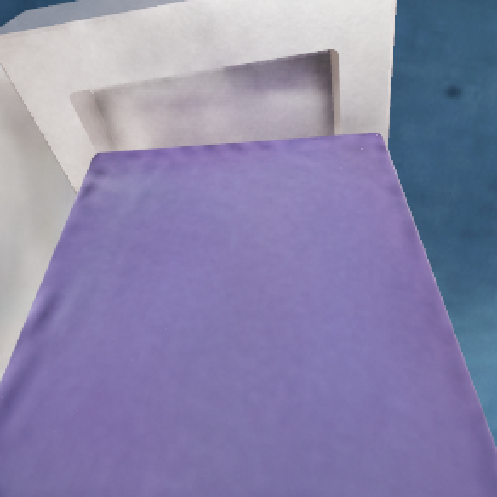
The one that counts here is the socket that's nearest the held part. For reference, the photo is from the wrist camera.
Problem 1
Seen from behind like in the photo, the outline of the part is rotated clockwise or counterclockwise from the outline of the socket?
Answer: clockwise

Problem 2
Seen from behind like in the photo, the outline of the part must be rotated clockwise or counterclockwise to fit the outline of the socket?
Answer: counterclockwise

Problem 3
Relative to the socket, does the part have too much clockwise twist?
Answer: Yes.

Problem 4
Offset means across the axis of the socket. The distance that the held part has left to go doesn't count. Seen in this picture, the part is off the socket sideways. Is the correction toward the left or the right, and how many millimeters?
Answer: Toward the left, 6.9 mm

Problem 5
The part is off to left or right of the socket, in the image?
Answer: Right

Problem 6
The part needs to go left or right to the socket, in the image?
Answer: Left

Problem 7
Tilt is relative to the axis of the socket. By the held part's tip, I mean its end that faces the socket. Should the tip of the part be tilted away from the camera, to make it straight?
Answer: Yes

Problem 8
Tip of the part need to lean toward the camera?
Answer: No

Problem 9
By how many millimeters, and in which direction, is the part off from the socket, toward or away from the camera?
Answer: 9.9 mm away from the camera

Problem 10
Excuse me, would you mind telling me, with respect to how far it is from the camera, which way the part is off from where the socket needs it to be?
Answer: Too far from the camera

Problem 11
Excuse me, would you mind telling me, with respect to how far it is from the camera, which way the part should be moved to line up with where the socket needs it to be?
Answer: Nearer the camera
